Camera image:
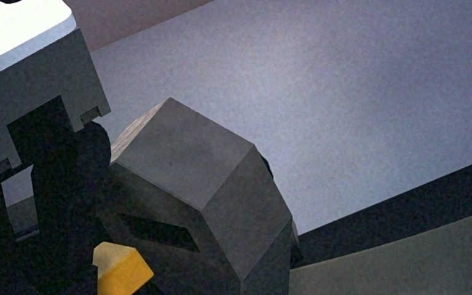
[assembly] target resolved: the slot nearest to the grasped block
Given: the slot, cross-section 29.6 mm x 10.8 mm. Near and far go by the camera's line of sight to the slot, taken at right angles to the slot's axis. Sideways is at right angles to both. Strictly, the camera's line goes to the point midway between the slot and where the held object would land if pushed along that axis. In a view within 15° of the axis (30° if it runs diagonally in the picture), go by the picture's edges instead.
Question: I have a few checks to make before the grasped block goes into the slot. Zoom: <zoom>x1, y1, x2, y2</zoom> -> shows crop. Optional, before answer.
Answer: <zoom>50, 105, 240, 295</zoom>
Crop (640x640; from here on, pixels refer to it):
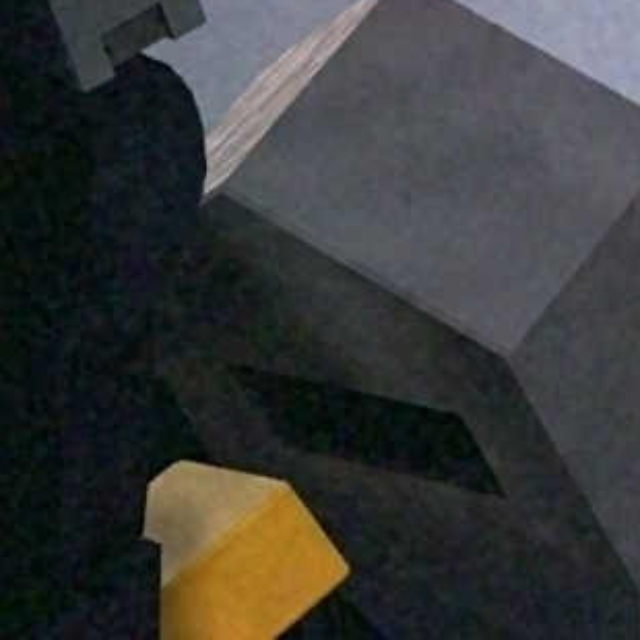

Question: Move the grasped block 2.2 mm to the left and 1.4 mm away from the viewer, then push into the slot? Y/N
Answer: No. That move goes the wrong way. Swing the grasped block's tail end 10° to the right and 10° toward the viewer, pivoting on its leading end. Roll it 20° clockwise, as seen from its tail end. Move the grasped block 2.2 mm to the right and 1.4 mm away from the viewer. Then push it straight in.

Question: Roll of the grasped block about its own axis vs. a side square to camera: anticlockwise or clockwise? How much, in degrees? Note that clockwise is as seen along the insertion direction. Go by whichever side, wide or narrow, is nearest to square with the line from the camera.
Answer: clockwise, 16°

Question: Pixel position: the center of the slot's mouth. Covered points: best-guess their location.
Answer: (364, 429)

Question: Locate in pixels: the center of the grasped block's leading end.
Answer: (265, 512)

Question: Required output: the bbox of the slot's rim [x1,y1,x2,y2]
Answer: [224, 361, 509, 499]

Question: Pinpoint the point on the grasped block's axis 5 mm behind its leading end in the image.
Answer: (223, 548)

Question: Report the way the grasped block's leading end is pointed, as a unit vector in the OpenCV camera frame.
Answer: [0.73, -0.61, 0.31]

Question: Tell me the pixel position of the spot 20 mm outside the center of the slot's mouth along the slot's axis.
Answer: (233, 591)

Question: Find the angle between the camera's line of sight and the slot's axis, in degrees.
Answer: 65°

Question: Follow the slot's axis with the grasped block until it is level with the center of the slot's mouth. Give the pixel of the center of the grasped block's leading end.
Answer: (350, 408)
